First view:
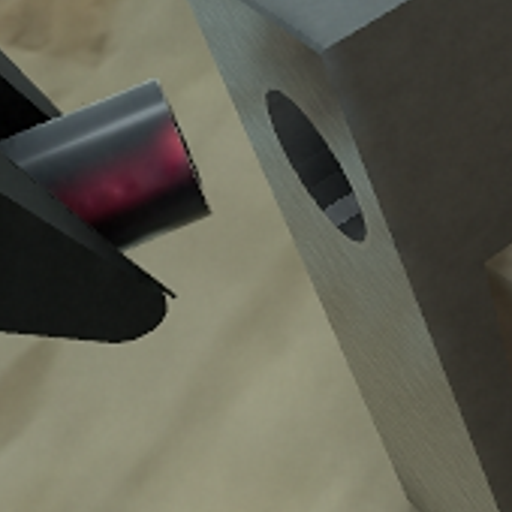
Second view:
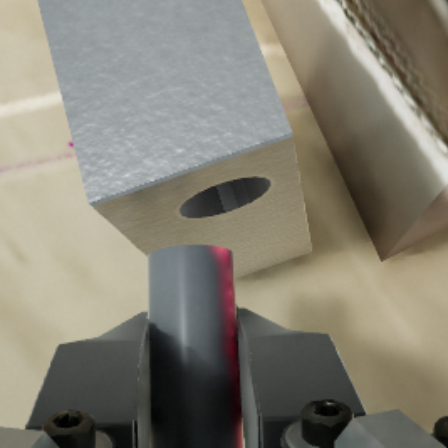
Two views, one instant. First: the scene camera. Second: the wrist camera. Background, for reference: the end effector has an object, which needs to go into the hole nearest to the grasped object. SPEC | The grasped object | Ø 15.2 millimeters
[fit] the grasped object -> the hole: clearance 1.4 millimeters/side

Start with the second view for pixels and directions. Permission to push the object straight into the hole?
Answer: Not yet. Swing the object's back end 14.6° right, pivoting on its leading end. Move the object 9.3 mm right and 3.8 mm away from the camera. Then guide it straight in.
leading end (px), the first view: (185, 146)
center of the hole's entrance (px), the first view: (315, 166)
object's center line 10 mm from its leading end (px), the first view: (95, 183)
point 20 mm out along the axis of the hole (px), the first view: (146, 270)
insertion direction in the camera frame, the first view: [0.83, -0.51, 0.24]
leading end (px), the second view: (190, 255)
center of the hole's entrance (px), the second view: (225, 198)
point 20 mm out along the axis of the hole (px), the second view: (259, 300)
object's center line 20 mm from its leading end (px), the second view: (194, 372)
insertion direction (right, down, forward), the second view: [-0.29, -0.87, 0.41]
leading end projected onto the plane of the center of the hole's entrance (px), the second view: (175, 207)
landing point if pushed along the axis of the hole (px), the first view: (261, 100)
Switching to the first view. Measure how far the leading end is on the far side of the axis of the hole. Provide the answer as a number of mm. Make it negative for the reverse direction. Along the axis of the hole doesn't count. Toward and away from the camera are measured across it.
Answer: 5.2
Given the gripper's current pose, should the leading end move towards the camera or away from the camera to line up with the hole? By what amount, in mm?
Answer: 5.2 mm towards
